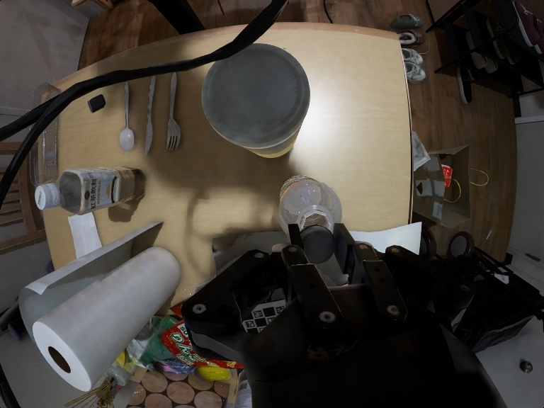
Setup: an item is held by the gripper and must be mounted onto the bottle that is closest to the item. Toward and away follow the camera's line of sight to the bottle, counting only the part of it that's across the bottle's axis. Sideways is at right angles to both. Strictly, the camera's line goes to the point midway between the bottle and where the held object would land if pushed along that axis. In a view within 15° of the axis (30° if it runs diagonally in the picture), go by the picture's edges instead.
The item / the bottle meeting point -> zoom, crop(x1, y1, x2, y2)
crop(240, 180, 340, 280)
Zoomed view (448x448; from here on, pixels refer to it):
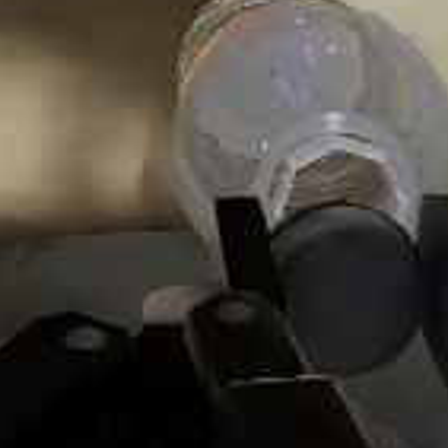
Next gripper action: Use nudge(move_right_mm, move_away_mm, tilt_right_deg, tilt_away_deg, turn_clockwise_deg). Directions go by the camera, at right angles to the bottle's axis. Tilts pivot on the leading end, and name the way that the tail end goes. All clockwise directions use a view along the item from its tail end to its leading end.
nudge(6.6, -7.0, -5, 4, 0)
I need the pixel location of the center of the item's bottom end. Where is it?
(335, 287)
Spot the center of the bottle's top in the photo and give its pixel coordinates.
(341, 207)
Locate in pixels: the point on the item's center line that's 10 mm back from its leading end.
(346, 302)
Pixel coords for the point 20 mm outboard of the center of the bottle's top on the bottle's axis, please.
(357, 238)
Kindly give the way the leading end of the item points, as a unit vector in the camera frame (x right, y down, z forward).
[0.00, -0.06, 1.00]
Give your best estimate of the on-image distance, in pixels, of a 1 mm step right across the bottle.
5.5
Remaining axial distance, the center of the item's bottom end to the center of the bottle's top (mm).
17.8 mm
